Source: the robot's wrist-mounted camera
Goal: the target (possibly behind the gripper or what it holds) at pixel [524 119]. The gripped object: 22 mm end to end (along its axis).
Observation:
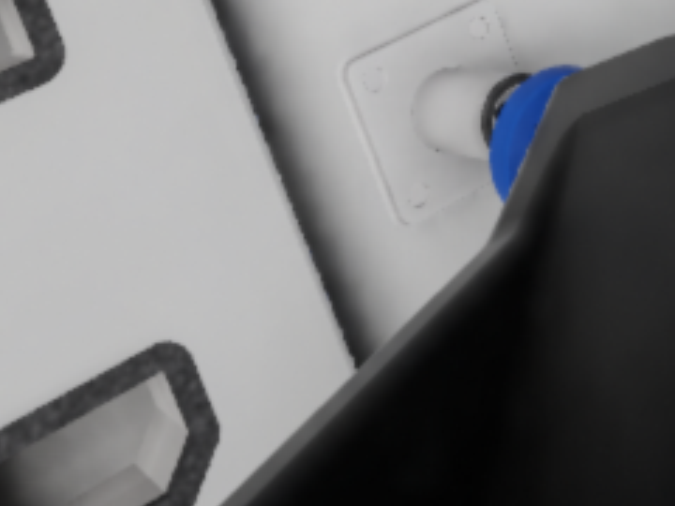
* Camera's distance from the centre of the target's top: 13.9 cm
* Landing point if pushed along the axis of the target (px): [534, 141]
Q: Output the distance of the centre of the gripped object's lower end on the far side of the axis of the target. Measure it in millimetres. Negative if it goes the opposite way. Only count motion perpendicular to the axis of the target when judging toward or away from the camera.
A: 1.4
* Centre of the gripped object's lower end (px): [557, 145]
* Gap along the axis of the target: 4.2 mm
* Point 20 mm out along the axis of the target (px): [646, 135]
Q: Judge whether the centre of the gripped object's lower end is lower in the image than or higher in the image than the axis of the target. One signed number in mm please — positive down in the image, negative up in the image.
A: 1.8
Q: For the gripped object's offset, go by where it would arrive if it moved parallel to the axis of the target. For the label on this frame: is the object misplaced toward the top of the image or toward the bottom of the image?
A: Bottom
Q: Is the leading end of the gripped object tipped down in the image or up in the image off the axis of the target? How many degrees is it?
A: 6.2° up
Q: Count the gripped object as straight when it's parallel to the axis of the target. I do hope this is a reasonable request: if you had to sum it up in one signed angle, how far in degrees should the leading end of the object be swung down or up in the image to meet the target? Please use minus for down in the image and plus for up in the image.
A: -6.2°
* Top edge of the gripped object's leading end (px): [574, 64]
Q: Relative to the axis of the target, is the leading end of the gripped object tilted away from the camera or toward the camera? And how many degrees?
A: 2.6° toward
